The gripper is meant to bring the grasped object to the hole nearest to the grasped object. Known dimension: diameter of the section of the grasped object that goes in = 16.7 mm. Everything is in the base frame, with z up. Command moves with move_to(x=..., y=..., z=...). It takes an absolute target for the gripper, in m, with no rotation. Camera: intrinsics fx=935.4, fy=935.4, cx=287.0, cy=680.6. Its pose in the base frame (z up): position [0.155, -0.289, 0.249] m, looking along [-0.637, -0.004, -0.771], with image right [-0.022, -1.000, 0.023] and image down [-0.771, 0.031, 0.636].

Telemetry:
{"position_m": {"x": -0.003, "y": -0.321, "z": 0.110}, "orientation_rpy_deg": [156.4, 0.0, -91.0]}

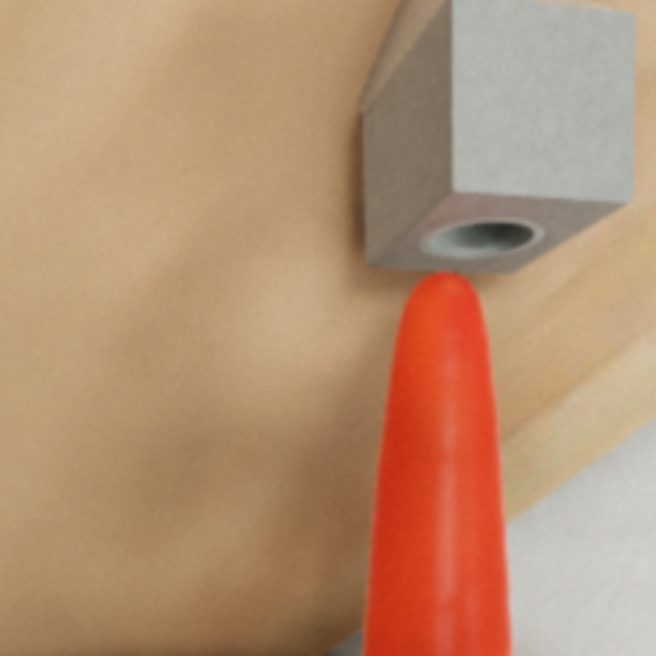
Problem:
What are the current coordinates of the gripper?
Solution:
{"x": -0.003, "y": -0.321, "z": 0.110}

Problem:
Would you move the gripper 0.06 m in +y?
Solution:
move_to(x=-0.003, y=-0.261, z=0.110)

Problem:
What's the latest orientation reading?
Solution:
[156.4, 0.0, -91.0]
